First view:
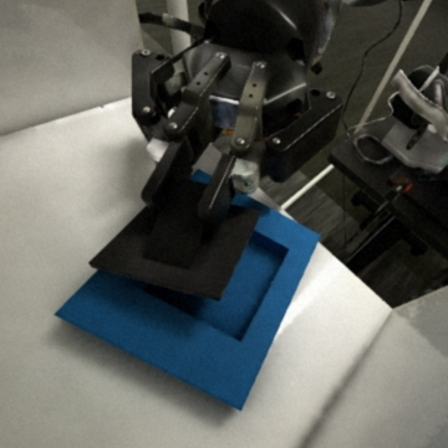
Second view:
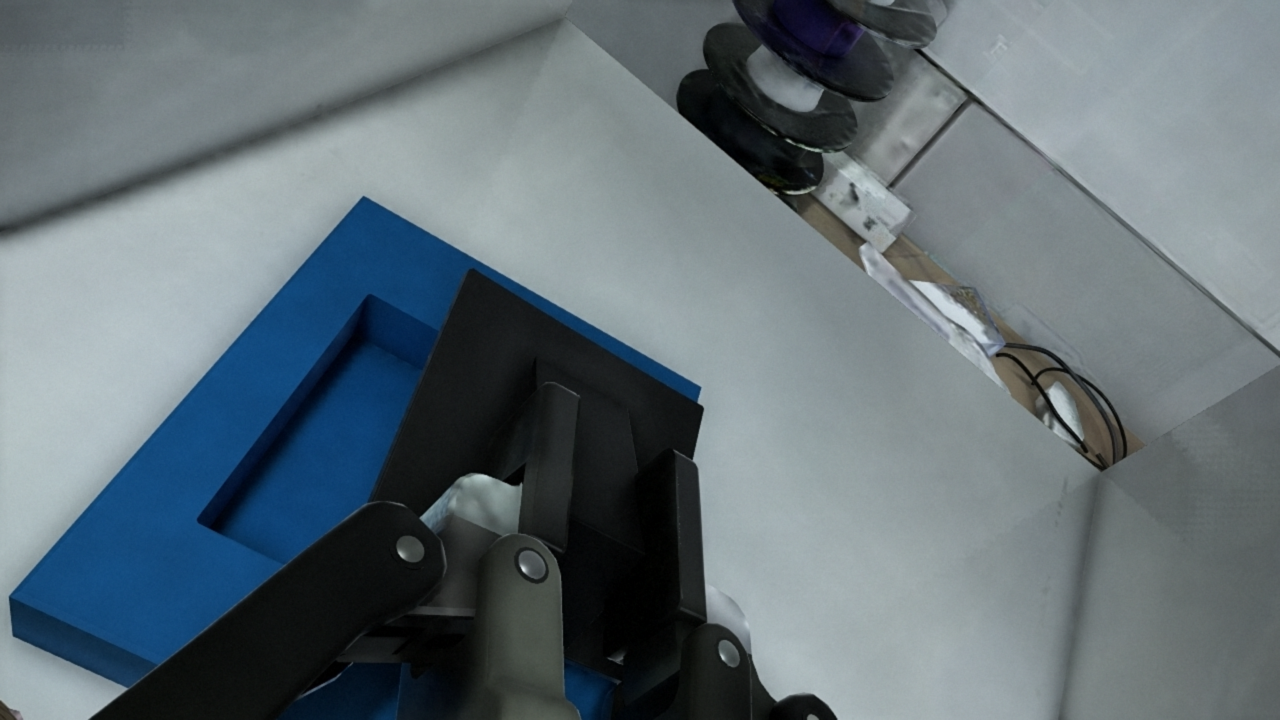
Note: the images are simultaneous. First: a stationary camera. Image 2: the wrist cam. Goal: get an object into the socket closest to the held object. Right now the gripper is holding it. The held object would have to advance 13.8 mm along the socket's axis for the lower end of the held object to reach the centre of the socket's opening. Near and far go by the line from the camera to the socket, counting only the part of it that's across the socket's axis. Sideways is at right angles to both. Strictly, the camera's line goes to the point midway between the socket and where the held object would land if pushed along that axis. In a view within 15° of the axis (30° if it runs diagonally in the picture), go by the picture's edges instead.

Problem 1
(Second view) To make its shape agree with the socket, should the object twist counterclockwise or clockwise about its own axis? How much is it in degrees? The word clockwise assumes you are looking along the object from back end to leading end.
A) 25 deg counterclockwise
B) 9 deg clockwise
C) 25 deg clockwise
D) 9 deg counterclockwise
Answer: B

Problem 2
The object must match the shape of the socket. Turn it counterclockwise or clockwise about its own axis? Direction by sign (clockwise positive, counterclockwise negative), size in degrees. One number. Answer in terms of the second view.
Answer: 9

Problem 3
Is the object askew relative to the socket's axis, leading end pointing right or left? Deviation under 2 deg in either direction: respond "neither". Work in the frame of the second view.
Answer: Left

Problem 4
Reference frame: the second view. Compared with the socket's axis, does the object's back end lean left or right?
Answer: Right

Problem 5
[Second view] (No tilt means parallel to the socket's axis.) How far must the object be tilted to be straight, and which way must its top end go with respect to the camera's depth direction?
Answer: 8 degrees, top end away from the camera
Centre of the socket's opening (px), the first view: (220, 264)
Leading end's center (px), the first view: (188, 238)
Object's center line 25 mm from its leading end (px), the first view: (180, 203)
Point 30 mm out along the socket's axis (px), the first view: (222, 241)
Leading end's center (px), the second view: (545, 477)
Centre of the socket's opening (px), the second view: (436, 466)
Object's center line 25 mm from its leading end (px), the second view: (612, 446)
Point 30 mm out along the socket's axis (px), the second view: (481, 390)
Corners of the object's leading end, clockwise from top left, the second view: (461, 274), (693, 412), (633, 692), (336, 570)
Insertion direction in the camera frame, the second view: [-0.45, 0.57, 0.68]
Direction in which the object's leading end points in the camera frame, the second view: [-0.59, 0.34, 0.74]
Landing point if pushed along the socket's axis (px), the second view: (522, 508)
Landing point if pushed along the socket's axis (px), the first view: (189, 249)
